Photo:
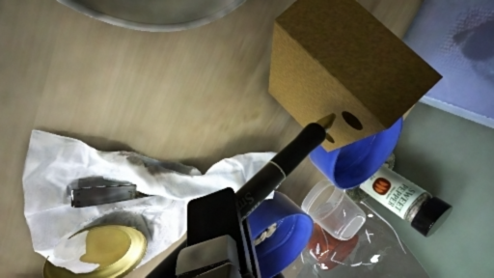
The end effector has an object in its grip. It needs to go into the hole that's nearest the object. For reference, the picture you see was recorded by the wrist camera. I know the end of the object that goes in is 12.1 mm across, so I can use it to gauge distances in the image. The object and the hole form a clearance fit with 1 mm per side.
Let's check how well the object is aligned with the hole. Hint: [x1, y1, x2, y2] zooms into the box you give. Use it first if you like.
[280, 60, 390, 170]
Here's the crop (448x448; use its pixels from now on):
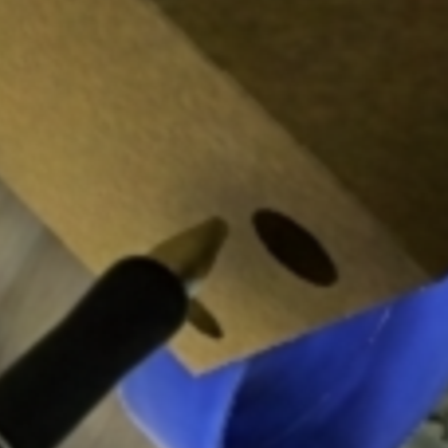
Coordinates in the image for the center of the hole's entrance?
[293, 248]
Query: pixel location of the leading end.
[221, 224]
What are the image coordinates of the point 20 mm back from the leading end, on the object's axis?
[127, 315]
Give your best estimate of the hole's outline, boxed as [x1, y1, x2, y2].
[252, 209, 337, 286]
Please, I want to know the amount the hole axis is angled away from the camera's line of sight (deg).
67.6
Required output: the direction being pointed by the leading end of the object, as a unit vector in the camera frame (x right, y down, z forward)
[0.72, -0.61, 0.34]
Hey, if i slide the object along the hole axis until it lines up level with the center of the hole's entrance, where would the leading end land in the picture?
[249, 198]
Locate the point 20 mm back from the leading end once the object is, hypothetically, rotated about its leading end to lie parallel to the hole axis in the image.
[113, 324]
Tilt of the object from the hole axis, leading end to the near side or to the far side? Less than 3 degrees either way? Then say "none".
Far side
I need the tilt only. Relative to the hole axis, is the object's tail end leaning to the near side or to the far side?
Near side
